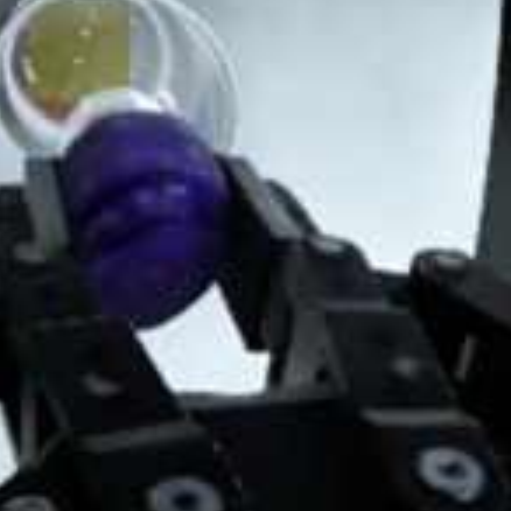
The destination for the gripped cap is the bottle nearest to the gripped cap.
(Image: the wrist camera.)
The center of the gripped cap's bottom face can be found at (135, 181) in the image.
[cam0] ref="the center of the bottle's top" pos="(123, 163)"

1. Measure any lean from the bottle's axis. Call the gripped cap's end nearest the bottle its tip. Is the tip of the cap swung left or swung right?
It's swung left.
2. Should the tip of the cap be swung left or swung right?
It should be swung right.
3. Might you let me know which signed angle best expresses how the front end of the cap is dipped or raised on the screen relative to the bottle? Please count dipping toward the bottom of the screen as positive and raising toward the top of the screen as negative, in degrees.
-20°
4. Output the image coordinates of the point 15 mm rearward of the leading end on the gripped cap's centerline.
(147, 230)
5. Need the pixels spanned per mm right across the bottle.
4.8
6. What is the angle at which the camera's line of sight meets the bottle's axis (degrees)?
14
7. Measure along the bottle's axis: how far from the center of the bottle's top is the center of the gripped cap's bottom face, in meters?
Can't tell exactly when looking along the axis: roughly 0.0080 to 0.0270 m. A side view would settle it.
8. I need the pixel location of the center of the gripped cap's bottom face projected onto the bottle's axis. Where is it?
(130, 181)
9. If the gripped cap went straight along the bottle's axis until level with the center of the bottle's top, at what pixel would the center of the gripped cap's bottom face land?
(128, 162)
